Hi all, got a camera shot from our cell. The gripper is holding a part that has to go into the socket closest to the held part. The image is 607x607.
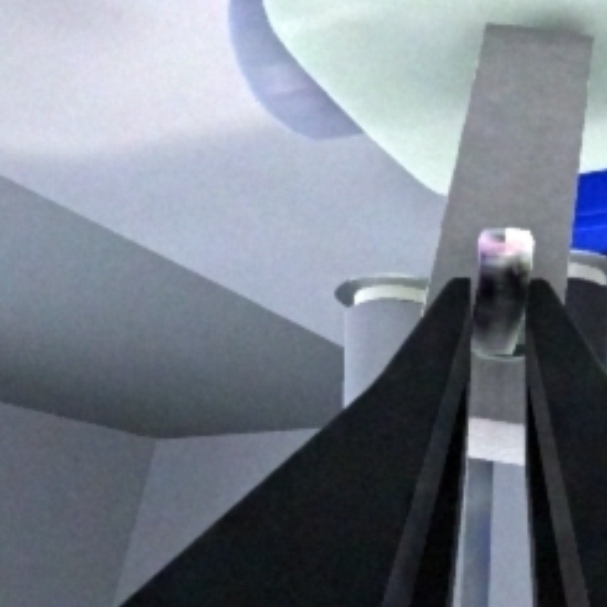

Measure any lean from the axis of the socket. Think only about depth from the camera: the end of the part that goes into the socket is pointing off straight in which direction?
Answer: Toward the camera
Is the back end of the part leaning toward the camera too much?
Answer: No
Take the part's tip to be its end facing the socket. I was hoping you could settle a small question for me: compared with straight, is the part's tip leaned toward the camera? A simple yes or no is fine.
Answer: Yes
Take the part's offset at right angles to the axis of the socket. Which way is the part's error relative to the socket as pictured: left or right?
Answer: Left
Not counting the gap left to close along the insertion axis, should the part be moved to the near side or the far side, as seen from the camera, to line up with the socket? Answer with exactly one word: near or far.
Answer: far
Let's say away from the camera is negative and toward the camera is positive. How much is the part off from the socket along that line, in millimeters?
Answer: +5.7 mm
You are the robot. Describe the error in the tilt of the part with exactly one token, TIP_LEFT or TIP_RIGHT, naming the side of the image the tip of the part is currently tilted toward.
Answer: TIP_LEFT
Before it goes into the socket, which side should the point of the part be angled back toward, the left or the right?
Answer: It should be angled back toward the right.
